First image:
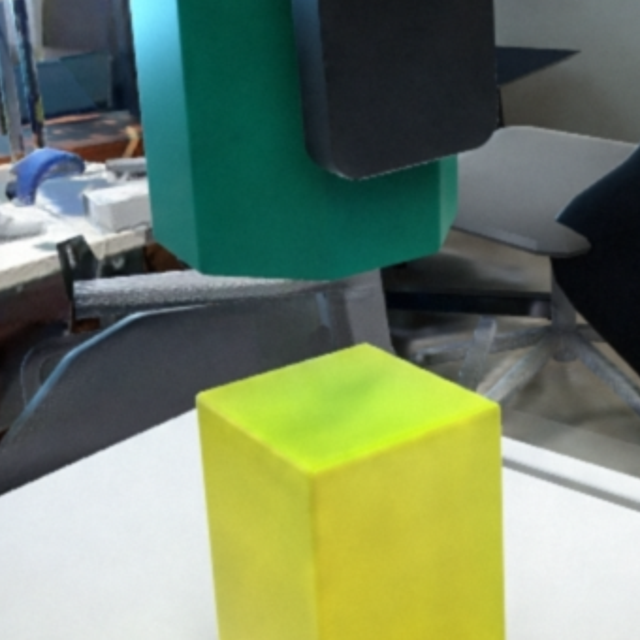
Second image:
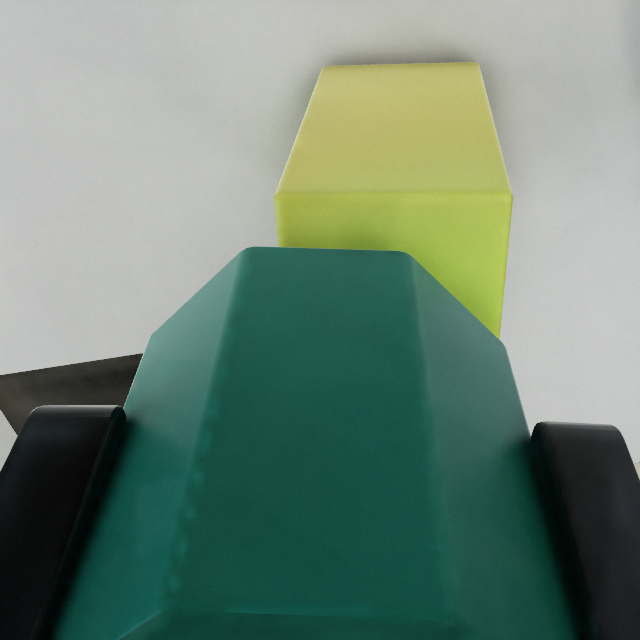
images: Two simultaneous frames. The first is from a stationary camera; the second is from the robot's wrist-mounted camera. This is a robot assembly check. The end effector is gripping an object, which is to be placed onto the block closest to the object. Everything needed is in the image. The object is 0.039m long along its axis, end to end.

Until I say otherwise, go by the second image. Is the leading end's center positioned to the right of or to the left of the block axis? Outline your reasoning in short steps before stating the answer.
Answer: Leading end at (328, 396), block at (391, 295)
Gap along the axis ≈ 21.7 mm
Pushed straight on, it lands at (343, 292)
Its miss has a component of 47.4 px to the left
Scale that way ≈ 7.51 px/mm
Offset = 47.4 / 7.51 = 6.3 mm
Answer: Left
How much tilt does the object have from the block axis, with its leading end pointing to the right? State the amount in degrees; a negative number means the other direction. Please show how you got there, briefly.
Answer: Leading end at (328, 396)
20 mm back along its center line: (322, 545)
If it were straight, that would be at (306, 541)
The difference has a component of 16.4 px to the right
At about 11.37 px/mm, that's 16.4 / 11.37 = 1.4 mm
Its back end leans asin(1.4 / 20) = 4° that way, so its leading end points to the left
Answer: -4
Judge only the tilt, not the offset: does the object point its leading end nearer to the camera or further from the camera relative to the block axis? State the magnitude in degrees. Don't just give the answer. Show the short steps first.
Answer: If it were straight, the object would be seen about 40° from end-on
It's seen about 41° from end-on
Its back end leans 41 - 40 = 1° further from the camera, so its leading end points nearer to the camera
Answer: Nearer, 1°
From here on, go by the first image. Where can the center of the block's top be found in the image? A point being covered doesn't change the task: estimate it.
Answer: (342, 397)
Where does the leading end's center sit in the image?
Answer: (309, 228)
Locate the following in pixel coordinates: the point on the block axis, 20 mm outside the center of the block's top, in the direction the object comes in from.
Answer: (333, 250)
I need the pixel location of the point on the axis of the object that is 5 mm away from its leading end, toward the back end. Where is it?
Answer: (307, 191)
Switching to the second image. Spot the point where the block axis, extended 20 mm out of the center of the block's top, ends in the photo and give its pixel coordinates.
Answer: (386, 391)
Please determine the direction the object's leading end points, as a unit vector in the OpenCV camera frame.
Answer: [0.03, -0.58, 0.82]
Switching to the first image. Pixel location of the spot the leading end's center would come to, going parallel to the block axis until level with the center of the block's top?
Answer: (319, 381)
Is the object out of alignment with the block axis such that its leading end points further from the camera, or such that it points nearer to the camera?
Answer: Further
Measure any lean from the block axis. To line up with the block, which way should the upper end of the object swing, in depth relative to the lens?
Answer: Away from the lens
